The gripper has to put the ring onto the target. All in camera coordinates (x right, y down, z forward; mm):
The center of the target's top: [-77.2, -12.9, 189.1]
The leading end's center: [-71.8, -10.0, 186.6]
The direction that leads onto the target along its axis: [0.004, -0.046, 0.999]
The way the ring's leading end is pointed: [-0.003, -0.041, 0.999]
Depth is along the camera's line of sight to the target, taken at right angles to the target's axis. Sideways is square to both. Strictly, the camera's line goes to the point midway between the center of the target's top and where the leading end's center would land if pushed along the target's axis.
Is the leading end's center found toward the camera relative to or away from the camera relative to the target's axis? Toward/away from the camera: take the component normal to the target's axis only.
toward
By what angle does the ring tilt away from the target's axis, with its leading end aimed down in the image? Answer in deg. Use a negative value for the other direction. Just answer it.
0
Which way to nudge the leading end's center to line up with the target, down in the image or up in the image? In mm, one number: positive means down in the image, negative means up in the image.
-2.5
